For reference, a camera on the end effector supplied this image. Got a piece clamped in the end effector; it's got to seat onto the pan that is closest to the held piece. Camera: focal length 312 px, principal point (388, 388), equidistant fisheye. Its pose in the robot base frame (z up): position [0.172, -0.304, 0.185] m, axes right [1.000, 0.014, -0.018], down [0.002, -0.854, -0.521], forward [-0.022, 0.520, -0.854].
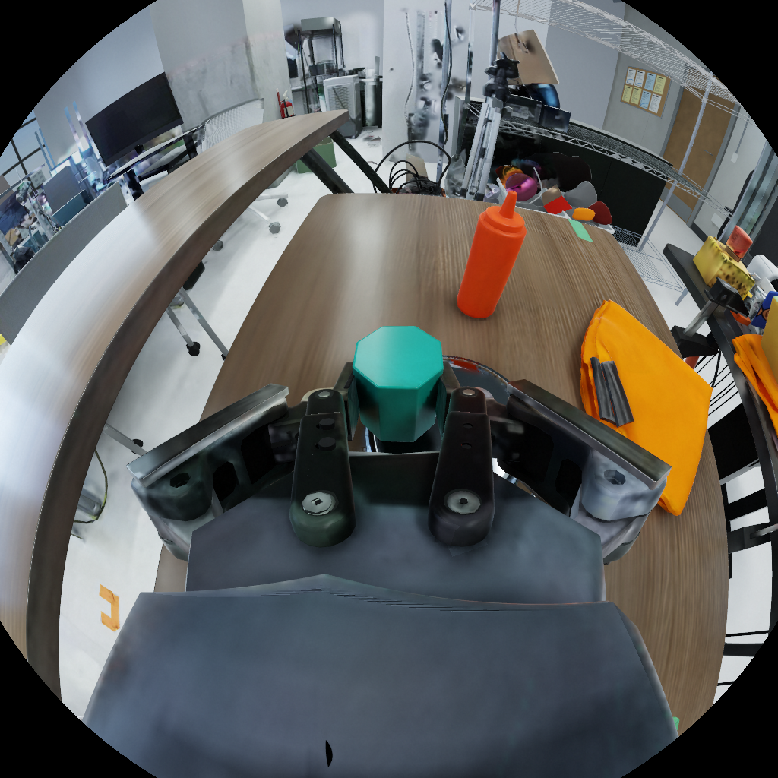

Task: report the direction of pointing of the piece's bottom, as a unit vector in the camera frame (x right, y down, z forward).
[0.02, 0.65, 0.76]
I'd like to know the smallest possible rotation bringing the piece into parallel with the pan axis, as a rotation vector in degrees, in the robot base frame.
[9, 0, 0]
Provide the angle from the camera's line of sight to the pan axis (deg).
27 deg
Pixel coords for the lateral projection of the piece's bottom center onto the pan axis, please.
(459, 409)
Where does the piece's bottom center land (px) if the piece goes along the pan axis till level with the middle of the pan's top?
(398, 425)
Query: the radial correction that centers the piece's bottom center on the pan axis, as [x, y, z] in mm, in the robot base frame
[31.4, 0.4, 0.0]
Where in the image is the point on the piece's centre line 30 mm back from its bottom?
(398, 369)
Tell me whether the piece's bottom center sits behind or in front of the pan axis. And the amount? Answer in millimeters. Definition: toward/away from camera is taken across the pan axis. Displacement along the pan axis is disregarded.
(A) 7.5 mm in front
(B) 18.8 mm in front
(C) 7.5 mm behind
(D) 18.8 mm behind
A
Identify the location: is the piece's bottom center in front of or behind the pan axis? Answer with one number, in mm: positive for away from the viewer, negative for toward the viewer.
-7.5
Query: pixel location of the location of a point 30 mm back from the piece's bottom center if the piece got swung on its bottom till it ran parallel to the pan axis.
(399, 378)
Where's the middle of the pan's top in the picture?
(453, 424)
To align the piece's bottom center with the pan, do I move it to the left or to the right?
right
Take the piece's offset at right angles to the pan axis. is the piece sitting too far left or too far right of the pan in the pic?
too far left
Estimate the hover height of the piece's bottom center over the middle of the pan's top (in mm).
18.7 mm
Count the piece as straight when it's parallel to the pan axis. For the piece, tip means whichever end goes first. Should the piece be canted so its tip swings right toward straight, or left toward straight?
Left
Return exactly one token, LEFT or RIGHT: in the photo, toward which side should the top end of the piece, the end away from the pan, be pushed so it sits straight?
RIGHT
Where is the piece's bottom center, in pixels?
(398, 410)
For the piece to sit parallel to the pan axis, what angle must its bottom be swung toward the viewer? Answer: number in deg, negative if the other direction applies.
-9
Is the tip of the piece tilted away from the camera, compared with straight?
No
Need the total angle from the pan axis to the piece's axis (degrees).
9 deg
